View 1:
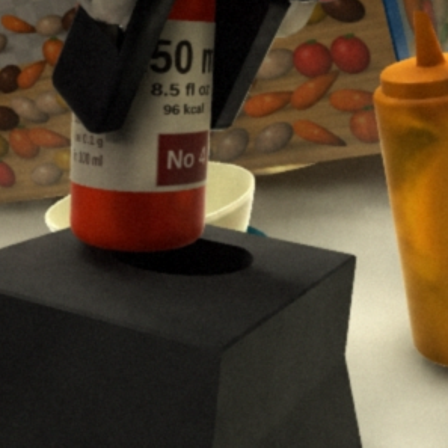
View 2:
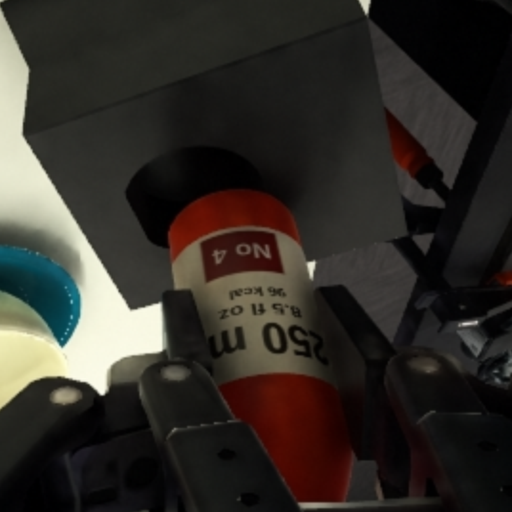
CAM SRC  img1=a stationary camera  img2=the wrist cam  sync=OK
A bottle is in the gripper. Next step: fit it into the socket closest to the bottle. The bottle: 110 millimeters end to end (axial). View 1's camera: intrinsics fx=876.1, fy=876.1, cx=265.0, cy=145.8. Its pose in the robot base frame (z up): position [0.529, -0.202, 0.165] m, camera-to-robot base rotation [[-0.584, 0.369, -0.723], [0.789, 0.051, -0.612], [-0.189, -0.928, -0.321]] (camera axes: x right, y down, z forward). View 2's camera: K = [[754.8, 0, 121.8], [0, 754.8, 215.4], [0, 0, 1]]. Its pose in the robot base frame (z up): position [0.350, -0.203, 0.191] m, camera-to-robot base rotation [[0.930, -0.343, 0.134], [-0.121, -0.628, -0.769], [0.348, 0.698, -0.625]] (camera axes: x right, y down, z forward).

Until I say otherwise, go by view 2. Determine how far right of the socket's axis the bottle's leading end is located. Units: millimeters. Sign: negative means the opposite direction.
8
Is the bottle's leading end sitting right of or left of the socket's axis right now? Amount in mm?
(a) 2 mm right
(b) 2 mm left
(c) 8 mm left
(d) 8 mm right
d
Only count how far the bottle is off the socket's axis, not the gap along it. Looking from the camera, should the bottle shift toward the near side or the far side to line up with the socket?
Near side
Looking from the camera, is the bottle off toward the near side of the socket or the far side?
Far side
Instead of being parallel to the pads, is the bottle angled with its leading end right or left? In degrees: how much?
Left, 1°
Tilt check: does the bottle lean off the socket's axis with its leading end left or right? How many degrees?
Left, 1°
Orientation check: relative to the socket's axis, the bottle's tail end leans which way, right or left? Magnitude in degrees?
Right, 1°
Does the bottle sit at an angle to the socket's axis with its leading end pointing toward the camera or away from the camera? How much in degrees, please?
Toward, 3°
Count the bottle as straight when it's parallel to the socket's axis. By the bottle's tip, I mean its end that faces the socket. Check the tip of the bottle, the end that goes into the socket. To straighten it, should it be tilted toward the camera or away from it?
Away from it
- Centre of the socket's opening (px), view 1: (182, 252)
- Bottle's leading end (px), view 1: (137, 238)
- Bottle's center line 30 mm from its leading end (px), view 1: (141, 116)
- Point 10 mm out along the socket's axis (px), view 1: (185, 213)
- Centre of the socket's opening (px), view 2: (194, 201)
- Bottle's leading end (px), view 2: (229, 228)
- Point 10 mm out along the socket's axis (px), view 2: (197, 229)
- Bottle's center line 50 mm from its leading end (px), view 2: (262, 401)
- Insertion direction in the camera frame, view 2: [-0.03, -0.69, 0.72]
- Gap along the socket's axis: 3 mm
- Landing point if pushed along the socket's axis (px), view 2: (227, 219)
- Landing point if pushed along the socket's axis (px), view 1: (136, 250)
